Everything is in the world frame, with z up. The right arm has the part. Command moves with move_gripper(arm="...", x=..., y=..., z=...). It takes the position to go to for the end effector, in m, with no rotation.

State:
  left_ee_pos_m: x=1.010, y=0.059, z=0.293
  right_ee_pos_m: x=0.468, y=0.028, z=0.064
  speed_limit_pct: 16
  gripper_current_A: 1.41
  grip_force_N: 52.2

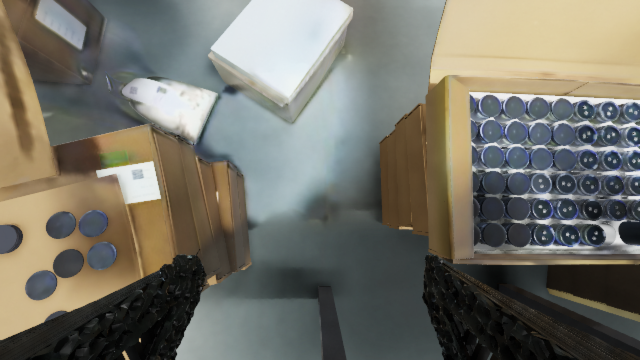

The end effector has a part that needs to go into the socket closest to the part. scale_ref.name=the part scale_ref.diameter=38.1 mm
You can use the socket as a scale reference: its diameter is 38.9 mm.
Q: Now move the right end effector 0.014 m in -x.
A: move_gripper(arm="right", x=0.454, y=0.028, z=0.064)
